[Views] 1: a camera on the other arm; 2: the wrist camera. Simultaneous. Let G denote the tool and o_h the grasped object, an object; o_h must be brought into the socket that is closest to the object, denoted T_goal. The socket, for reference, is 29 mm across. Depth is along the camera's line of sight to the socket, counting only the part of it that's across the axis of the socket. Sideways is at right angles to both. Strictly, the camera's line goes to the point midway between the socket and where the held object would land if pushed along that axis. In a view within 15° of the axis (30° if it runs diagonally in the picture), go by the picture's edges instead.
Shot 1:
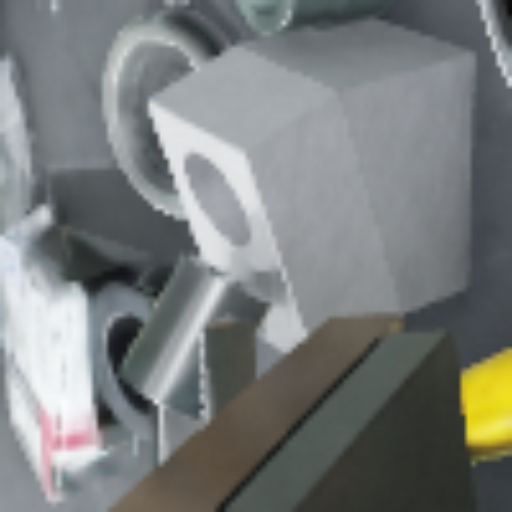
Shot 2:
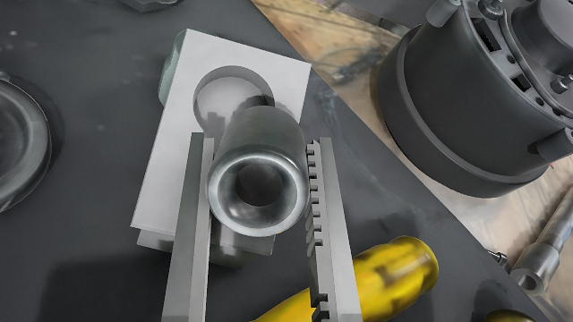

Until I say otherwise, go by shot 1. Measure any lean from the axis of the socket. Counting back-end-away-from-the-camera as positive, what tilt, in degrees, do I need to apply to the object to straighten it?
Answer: -24 degrees

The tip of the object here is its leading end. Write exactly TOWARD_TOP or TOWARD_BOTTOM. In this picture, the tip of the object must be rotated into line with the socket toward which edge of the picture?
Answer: TOWARD_BOTTOM

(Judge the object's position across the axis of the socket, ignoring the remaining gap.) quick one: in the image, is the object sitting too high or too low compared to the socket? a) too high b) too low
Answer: b

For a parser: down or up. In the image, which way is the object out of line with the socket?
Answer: down

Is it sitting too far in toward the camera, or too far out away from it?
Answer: Too far in toward the camera

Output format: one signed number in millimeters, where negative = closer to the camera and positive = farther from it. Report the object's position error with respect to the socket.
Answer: -2.0

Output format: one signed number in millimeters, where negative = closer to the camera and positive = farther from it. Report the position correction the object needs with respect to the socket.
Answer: 2.0
